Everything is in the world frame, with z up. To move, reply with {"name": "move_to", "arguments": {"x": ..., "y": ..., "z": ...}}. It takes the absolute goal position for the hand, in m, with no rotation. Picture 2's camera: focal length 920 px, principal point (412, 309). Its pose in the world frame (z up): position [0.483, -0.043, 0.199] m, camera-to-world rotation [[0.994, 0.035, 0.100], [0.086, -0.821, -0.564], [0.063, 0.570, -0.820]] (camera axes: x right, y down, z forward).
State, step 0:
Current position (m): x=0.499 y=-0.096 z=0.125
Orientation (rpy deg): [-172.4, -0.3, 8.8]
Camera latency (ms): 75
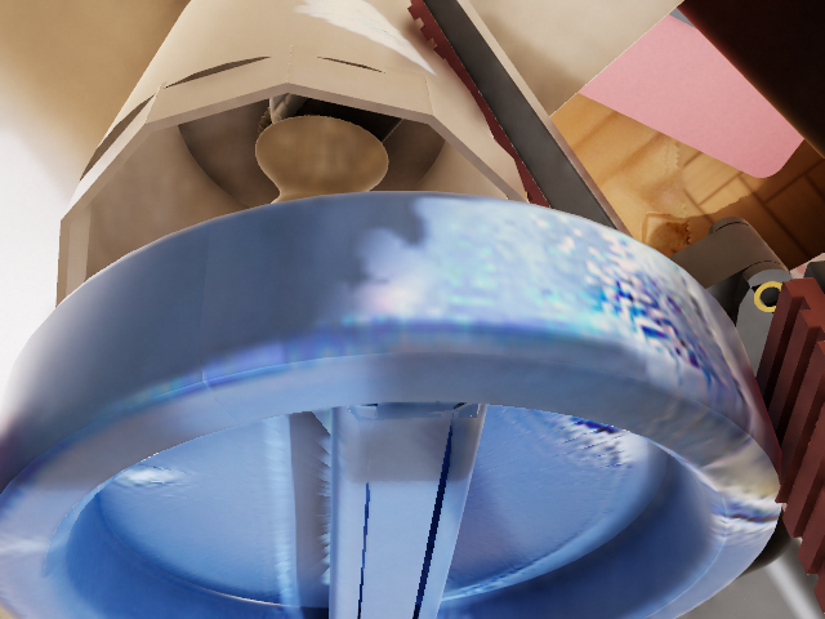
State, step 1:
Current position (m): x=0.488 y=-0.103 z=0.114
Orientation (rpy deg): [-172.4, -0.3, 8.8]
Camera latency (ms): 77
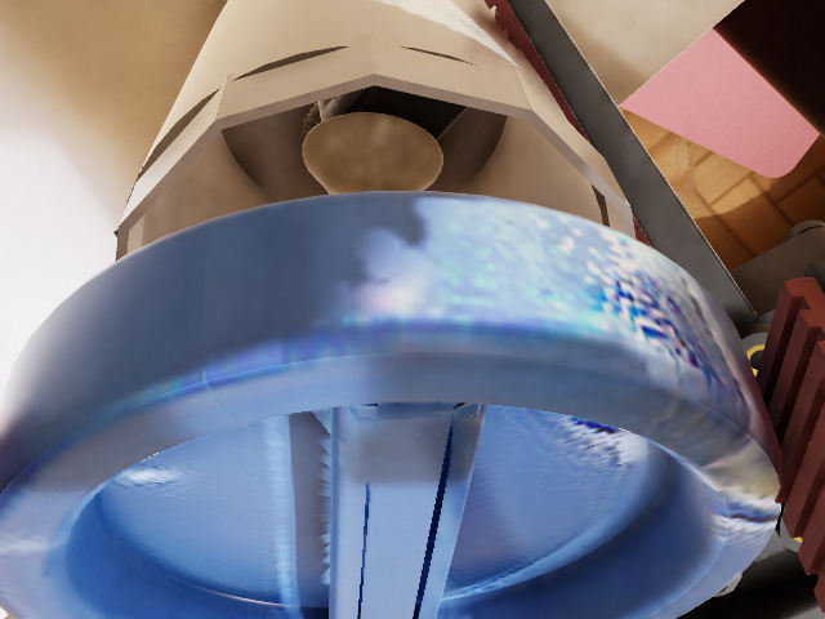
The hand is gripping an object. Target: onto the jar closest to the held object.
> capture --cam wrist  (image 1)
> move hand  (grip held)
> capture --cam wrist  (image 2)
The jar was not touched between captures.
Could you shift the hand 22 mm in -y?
{"name": "move_to", "arguments": {"x": 0.488, "y": -0.125, "z": 0.114}}

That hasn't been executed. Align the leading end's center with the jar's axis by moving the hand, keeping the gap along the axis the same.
{"name": "move_to", "arguments": {"x": 0.488, "y": -0.104, "z": 0.114}}
